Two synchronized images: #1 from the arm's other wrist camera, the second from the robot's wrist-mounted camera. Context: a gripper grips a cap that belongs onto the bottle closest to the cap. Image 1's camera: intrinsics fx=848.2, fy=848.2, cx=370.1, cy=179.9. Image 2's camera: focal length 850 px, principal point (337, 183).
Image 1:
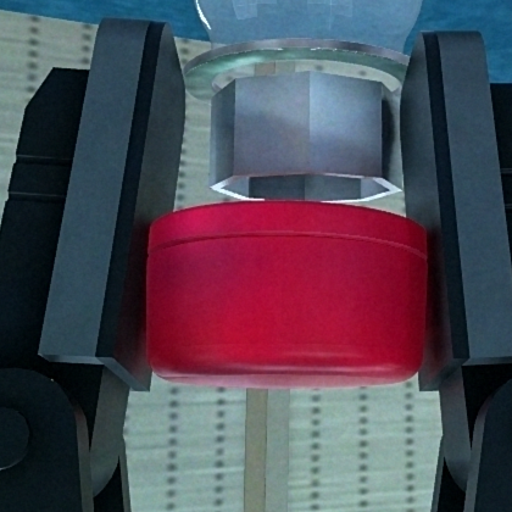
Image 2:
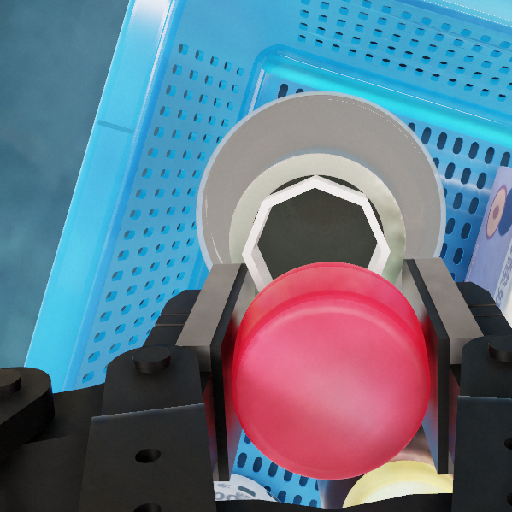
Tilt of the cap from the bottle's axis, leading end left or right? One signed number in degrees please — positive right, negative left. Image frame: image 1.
1
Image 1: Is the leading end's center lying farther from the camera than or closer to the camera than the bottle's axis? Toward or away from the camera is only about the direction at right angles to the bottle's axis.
Closer
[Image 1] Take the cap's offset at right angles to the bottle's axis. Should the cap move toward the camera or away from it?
away
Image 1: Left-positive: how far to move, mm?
-1.9 mm
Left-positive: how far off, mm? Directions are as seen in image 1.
1.9 mm
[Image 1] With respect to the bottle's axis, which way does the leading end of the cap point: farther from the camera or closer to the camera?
Farther
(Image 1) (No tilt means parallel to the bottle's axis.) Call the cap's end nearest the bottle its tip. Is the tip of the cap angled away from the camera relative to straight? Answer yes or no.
yes
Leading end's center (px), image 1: (290, 234)
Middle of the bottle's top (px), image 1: (306, 189)
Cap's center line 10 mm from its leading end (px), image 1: (287, 324)
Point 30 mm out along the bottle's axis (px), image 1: (304, 425)
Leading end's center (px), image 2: (330, 352)
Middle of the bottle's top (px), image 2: (315, 252)
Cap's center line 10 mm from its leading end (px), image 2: (330, 376)
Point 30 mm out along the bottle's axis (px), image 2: (311, 284)
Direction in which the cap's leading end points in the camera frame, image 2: [-0.02, -0.17, 0.99]
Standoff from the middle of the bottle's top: 7.8 mm
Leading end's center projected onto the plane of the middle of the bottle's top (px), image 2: (330, 340)
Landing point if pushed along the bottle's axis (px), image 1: (291, 166)
